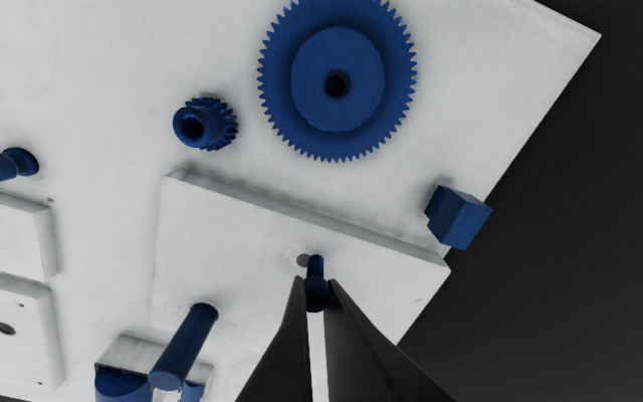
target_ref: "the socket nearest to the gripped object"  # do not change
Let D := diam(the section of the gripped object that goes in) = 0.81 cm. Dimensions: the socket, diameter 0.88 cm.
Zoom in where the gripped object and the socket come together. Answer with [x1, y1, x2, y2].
[270, 210, 380, 320]
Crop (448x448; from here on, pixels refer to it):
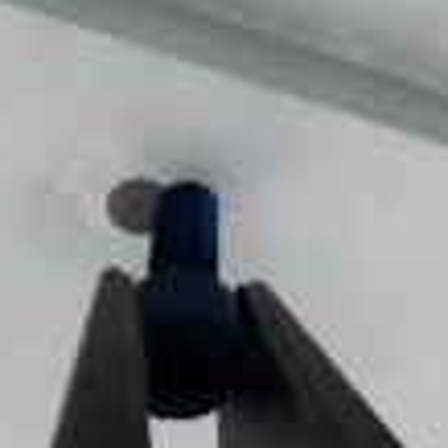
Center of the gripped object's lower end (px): [187, 206]
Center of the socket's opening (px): [141, 207]
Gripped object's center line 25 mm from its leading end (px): [178, 348]
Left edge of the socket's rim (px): [106, 204]
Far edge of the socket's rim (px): [138, 235]
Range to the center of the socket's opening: 12.5 cm
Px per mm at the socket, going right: 7.8
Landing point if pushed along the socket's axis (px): [187, 198]
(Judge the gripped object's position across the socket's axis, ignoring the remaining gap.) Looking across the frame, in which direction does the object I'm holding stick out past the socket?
To the right.
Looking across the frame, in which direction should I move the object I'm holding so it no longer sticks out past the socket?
To the left.
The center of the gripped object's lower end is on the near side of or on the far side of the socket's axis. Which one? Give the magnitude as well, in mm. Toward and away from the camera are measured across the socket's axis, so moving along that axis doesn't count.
Near side, 2.3 mm
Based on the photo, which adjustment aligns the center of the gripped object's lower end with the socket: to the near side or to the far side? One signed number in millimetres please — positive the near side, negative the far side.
-2.3
